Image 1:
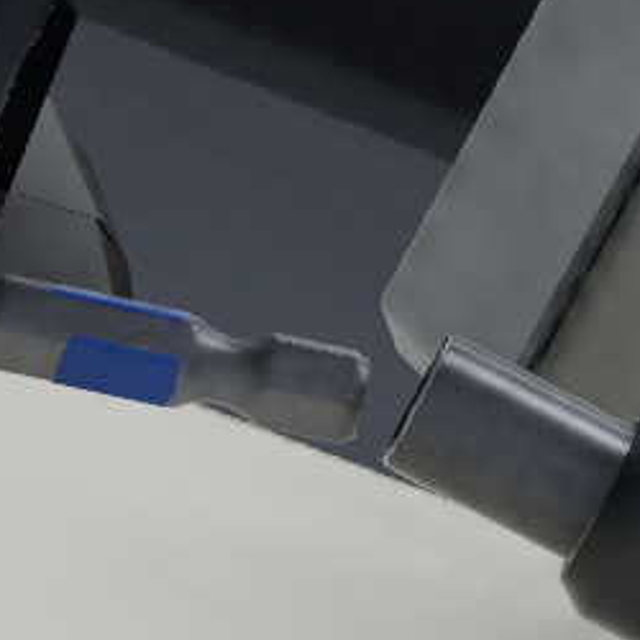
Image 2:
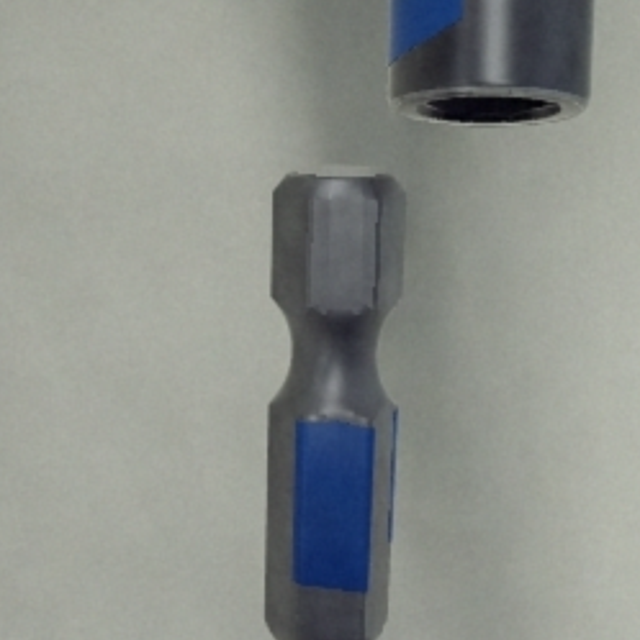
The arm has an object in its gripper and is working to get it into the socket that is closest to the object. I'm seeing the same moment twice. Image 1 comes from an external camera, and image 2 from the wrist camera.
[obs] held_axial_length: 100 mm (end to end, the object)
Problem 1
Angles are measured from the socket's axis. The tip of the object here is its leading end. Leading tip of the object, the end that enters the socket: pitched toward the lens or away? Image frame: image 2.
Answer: Toward the lens
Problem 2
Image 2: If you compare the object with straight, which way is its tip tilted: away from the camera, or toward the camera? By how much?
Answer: Toward the camera, 15 degrees
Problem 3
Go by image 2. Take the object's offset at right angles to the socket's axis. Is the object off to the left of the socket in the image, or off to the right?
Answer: It's off to the left.
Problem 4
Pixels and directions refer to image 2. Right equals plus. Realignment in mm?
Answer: 7.5 mm
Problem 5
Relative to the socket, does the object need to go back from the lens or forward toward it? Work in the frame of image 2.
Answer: Forward toward the lens, 1.6 mm.
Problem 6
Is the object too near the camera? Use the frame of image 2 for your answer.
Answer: No
